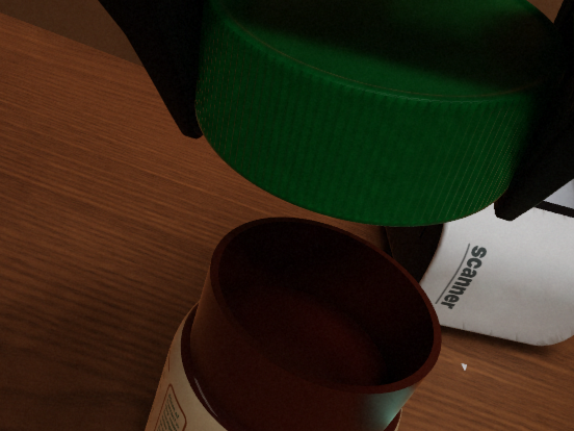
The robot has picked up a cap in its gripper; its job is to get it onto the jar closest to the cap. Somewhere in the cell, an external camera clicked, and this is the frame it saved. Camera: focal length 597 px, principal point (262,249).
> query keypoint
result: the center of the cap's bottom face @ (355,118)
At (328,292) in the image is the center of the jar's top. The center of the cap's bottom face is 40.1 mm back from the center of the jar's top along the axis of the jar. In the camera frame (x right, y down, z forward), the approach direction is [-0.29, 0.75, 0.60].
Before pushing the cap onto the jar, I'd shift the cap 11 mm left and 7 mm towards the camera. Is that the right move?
Not yet. That move goes the wrong way. Tilt the cap's upper end 7 deg right and 9 deg away from the camera, pivoting on its leading end. Move the cap 11 mm right and 7 mm towards the camera. Then guide it straight on.
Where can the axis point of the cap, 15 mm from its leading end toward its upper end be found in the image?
(373,51)
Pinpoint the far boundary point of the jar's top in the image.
(352,232)
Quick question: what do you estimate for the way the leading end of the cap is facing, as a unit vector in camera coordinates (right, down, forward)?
[-0.13, 0.70, 0.70]
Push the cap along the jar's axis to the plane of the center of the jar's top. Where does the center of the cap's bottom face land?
(294,258)
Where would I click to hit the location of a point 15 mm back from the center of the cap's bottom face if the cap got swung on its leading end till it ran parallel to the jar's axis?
(384,50)
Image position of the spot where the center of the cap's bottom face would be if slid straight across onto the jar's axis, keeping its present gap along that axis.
(399,151)
